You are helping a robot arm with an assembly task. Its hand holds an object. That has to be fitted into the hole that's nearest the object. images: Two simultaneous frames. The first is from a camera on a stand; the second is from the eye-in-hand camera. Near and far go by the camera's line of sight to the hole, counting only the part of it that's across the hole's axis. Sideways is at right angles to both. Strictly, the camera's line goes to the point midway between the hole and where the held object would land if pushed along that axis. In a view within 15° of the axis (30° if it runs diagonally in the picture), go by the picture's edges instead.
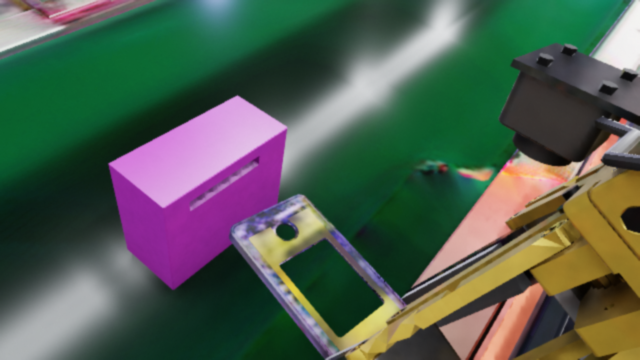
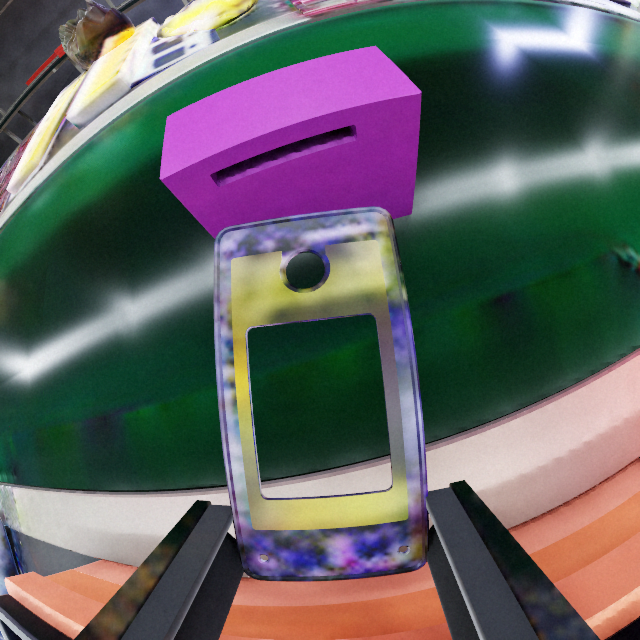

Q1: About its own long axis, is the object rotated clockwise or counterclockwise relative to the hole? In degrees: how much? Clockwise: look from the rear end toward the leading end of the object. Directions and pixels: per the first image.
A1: 5° clockwise

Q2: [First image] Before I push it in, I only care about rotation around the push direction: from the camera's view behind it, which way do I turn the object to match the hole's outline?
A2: Counterclockwise
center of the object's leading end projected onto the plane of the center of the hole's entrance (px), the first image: (226, 182)
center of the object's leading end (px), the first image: (265, 211)
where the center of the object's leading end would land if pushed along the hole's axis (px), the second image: (282, 155)

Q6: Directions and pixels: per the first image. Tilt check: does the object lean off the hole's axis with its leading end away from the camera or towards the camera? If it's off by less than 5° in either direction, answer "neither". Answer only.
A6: neither
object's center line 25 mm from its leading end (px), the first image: (294, 244)
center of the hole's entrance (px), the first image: (226, 182)
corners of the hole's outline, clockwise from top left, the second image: (209, 174), (355, 124), (357, 140), (218, 187)
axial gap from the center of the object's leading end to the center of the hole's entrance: 30 mm
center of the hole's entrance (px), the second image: (283, 154)
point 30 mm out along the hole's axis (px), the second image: (302, 217)
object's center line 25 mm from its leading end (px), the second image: (308, 300)

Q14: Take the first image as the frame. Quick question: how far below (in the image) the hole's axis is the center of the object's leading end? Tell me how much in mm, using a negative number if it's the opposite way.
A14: 0
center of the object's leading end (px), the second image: (301, 218)
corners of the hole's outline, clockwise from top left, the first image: (189, 202), (259, 155), (258, 164), (190, 211)

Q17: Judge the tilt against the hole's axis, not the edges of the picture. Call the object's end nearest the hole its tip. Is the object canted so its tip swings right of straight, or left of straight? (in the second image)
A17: Right
